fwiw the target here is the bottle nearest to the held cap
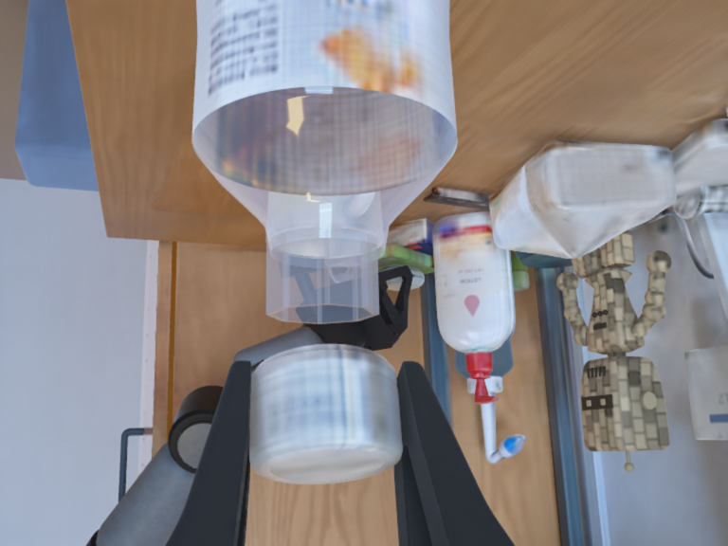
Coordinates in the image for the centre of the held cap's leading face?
[322, 370]
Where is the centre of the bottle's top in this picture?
[323, 314]
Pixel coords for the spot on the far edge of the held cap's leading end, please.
[323, 395]
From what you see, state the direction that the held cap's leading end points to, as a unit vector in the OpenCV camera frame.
[-0.08, -0.86, 0.51]
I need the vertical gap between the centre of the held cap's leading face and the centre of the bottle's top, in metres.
0.0125
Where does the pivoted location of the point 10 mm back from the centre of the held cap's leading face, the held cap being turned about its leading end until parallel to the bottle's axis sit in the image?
[322, 421]
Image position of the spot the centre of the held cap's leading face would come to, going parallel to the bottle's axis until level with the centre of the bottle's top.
[321, 309]
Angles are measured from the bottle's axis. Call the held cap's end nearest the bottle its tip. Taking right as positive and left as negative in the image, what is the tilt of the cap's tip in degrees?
-2°
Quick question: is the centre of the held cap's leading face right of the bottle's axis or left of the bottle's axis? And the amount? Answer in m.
0.0004 m left
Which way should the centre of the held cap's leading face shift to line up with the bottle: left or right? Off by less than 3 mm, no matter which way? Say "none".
none
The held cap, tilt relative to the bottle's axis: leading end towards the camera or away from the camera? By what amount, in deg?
17 degrees away
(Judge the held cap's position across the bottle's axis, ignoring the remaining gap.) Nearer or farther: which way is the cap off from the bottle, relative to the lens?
Nearer
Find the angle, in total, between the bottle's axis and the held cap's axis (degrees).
17
